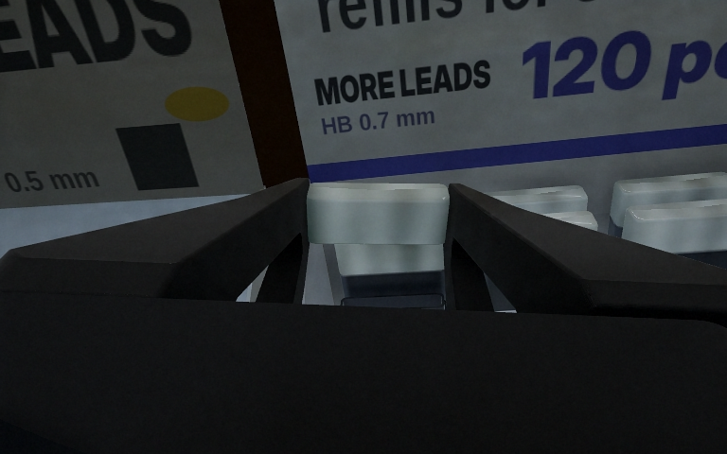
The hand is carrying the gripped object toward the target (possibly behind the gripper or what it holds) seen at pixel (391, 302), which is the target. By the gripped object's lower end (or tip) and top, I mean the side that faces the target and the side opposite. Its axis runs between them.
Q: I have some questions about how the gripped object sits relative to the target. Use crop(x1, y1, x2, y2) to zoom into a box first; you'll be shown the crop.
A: crop(240, 104, 590, 454)
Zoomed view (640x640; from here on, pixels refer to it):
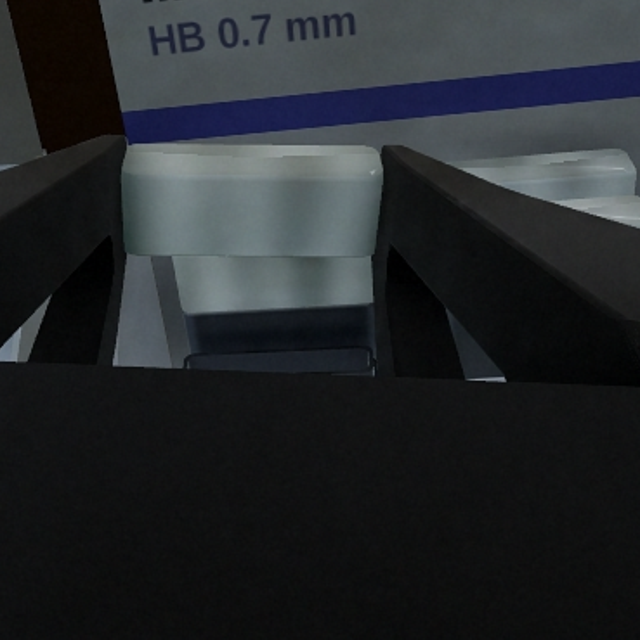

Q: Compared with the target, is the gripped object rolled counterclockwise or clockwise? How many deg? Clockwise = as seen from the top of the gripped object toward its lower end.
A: 4 degrees counterclockwise

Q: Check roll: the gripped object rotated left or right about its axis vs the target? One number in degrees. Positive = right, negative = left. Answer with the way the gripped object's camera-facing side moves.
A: 4

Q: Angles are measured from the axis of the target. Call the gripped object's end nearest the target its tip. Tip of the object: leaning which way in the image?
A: Left

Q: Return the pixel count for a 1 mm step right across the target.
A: 6.3

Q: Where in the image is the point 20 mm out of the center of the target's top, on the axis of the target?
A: (265,260)

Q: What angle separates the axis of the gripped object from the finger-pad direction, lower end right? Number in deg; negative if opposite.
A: 1

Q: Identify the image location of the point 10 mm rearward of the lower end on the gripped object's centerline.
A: (251,171)

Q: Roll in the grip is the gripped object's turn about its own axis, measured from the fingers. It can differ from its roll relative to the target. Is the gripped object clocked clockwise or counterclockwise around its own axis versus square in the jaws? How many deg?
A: 2 degrees counterclockwise

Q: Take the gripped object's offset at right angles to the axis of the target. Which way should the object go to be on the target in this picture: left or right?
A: right

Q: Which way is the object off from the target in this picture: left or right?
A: left

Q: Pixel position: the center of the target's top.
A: (277,362)

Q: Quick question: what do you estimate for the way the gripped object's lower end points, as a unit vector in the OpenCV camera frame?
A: [-0.01, 0.84, 0.54]

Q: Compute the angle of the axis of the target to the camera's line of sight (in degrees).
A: 49

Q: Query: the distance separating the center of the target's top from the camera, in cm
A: 16.3 cm

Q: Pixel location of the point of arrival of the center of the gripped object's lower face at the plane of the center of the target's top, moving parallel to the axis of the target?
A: (273,433)

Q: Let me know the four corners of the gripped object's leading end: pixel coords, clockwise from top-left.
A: (126,221), (370,223), (378,259), (120,256)

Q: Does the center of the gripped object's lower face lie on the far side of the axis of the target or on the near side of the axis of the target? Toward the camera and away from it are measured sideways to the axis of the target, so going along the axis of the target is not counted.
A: near side
